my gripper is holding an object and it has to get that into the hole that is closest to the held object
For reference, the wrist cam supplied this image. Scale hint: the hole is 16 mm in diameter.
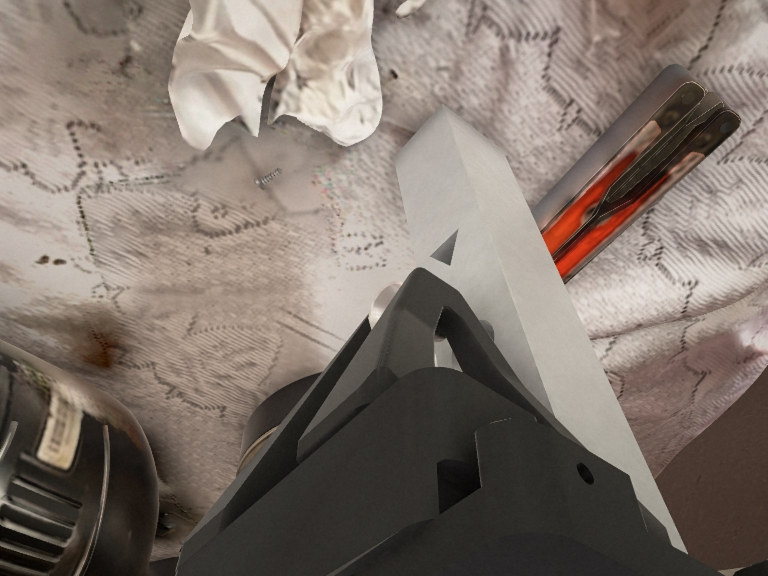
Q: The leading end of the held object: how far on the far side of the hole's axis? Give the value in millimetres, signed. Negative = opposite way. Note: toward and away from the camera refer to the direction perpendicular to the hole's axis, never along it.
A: -1.5
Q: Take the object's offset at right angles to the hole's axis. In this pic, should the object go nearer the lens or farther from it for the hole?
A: Farther
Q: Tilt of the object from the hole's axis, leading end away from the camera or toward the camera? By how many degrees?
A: Away, 9°
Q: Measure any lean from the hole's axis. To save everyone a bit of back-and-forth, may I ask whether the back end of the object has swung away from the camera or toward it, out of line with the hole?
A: Toward
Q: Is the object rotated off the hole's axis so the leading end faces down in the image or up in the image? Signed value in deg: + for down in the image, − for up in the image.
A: -6
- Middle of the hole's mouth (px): [472, 346]
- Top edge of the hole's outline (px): [486, 320]
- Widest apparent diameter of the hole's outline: 60 px
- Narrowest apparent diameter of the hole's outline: 36 px
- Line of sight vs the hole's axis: 53°
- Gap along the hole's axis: 12.0 mm
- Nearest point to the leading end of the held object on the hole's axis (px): [439, 328]
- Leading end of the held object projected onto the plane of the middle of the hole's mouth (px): [474, 349]
